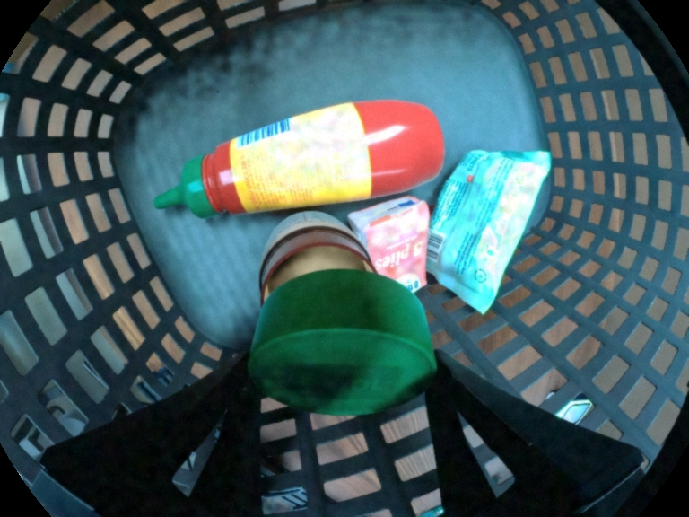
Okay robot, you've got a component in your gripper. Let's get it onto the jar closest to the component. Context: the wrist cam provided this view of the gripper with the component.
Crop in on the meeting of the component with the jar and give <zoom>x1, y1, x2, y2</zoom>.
<zoom>200, 170, 440, 410</zoom>
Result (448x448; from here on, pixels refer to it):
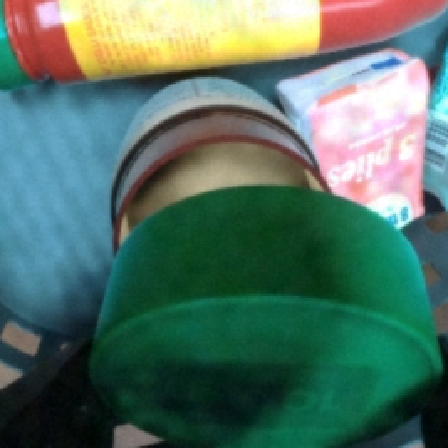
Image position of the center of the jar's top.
(230,248)
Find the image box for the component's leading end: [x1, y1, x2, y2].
[112, 183, 421, 377]
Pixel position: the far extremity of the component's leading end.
(298,375)
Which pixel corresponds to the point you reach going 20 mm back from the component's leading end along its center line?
(265,384)
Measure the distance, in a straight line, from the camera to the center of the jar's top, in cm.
12.8 cm
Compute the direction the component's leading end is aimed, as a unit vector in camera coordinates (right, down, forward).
[0.01, -0.60, 0.80]
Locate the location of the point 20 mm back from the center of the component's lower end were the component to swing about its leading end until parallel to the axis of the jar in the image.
(287,361)
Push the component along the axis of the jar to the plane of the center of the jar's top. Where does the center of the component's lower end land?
(249,254)
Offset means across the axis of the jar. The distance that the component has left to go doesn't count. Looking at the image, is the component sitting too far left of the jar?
No
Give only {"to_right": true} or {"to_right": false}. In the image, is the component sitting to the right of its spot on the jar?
{"to_right": true}
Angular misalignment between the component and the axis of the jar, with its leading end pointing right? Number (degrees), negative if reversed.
15
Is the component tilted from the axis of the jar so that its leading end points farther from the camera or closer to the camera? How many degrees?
Closer, 16°
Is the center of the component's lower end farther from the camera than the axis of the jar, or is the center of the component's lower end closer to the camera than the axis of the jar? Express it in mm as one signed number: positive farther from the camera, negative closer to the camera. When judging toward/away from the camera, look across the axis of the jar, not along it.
4
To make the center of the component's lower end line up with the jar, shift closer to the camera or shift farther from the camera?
Closer
